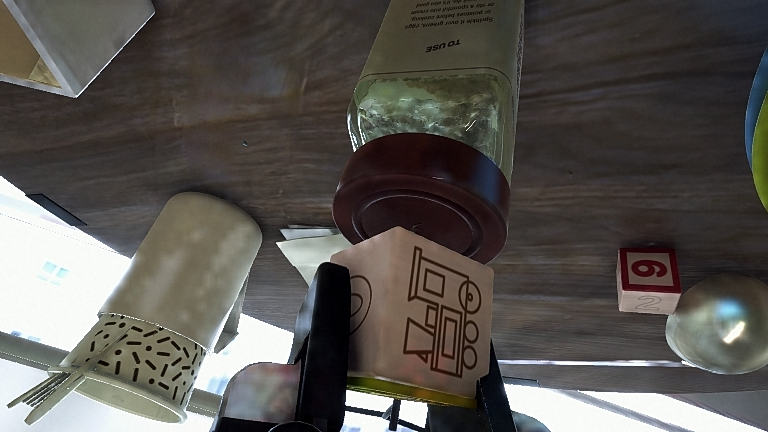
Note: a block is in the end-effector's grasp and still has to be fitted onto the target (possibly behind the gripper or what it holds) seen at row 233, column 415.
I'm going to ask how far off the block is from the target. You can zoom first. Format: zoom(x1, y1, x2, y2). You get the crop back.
zoom(280, 52, 660, 432)
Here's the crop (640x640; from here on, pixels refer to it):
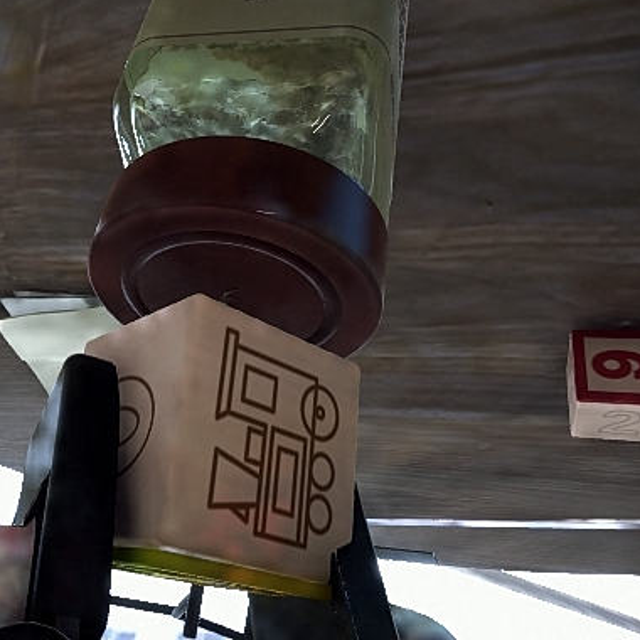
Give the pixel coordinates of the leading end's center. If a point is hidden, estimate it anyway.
[217, 351]
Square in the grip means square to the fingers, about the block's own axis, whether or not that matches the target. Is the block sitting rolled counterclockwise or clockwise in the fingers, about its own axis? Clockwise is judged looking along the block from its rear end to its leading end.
Clockwise
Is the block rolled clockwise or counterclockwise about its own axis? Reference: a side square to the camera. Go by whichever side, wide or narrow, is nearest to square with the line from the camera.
Clockwise
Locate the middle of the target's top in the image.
[228, 305]
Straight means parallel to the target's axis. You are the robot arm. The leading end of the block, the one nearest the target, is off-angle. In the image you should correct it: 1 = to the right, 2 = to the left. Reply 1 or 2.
1
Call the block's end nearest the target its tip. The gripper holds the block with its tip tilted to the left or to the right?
The tip is tilted to the left.
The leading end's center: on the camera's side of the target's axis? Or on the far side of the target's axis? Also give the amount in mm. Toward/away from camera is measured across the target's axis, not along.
2.7 mm to the camera's side
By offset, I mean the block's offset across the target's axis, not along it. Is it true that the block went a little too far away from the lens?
No
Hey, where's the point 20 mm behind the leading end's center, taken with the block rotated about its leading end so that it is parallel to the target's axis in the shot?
[186, 489]
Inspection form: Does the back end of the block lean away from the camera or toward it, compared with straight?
The back end leans 9° away from the camera.
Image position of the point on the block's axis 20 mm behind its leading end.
[196, 496]
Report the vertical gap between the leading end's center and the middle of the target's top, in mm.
9.5
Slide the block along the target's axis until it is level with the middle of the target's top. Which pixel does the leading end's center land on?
[230, 295]
